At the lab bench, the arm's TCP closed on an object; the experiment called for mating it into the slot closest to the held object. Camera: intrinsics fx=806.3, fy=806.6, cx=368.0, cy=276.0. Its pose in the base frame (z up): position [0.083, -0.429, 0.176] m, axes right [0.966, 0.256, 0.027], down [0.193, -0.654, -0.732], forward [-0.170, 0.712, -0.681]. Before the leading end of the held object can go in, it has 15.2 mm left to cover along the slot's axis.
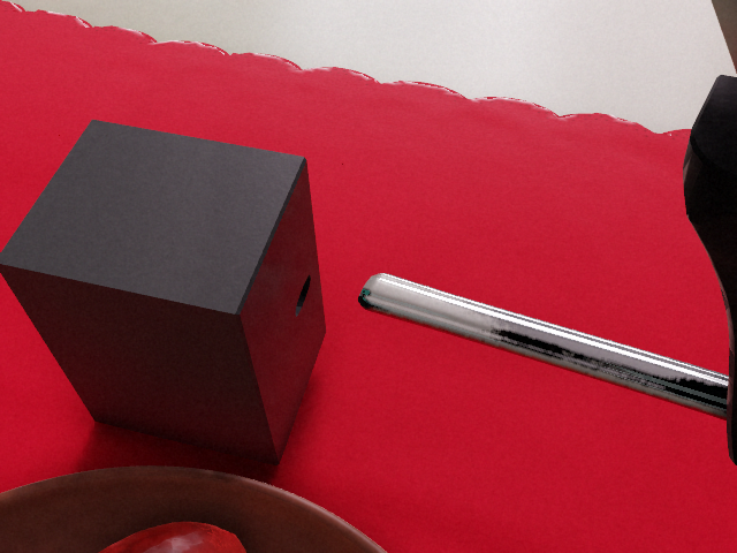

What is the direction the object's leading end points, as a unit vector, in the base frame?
[-0.96, 0.25, -0.11]
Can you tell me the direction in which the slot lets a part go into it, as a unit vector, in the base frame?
[-1.00, 0.00, 0.00]
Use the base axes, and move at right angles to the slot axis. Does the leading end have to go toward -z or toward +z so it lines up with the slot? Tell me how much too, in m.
0.006 m -z
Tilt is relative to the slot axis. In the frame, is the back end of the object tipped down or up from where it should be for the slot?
down
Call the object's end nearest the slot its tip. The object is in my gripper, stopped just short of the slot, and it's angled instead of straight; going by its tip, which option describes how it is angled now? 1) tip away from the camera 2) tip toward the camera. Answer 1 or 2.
1
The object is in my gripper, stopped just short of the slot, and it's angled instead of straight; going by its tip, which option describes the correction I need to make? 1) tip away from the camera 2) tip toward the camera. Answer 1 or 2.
2
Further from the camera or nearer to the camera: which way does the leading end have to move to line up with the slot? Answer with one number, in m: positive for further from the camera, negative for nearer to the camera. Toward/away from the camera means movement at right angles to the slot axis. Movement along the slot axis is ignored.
0.004
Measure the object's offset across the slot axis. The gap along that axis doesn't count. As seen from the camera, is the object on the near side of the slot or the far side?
near
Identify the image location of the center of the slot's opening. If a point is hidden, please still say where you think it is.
[303, 295]
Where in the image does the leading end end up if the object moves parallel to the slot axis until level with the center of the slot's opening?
[302, 275]
